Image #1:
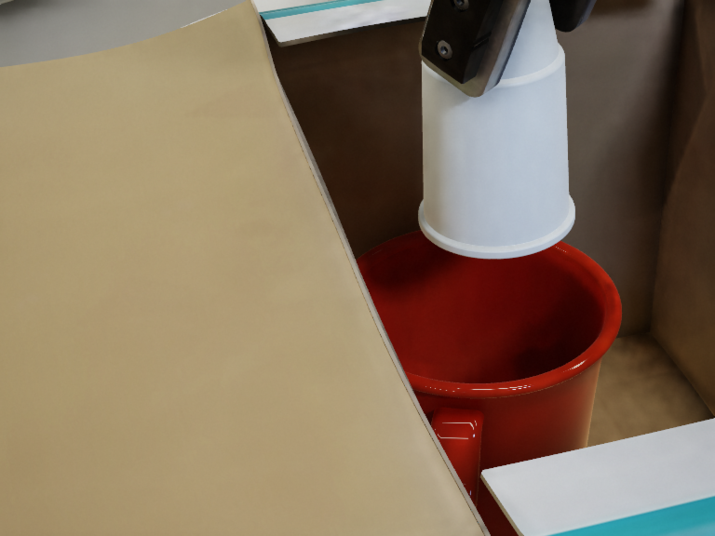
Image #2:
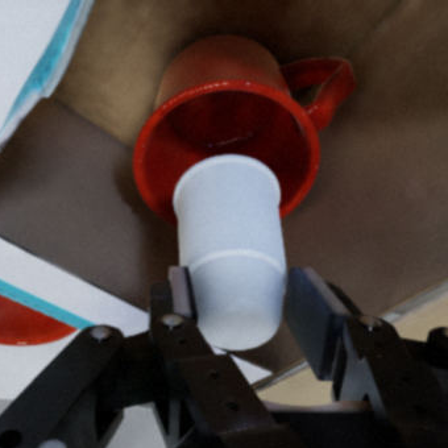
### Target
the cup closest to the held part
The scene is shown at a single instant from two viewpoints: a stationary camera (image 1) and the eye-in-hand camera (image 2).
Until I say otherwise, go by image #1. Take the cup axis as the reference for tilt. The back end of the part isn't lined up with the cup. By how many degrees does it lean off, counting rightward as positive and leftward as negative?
-2°
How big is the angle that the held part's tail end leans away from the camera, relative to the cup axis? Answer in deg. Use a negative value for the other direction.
0
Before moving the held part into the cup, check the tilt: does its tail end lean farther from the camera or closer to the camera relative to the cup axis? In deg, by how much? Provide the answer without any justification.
0°
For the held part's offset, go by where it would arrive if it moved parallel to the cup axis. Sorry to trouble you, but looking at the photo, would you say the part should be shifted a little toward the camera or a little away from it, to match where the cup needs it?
away
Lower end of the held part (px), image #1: [496, 219]
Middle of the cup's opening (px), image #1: [474, 298]
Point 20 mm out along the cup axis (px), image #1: [474, 244]
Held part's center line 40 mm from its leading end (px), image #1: [493, 95]
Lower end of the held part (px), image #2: [225, 196]
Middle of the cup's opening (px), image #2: [223, 170]
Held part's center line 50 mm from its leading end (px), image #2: [232, 282]
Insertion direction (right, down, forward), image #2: [0.11, -0.71, 0.70]
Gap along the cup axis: 30.9 mm
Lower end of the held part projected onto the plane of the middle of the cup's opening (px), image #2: [223, 157]
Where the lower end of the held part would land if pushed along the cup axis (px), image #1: [494, 305]
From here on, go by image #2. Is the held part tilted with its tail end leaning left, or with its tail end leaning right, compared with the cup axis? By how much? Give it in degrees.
Right, 1°
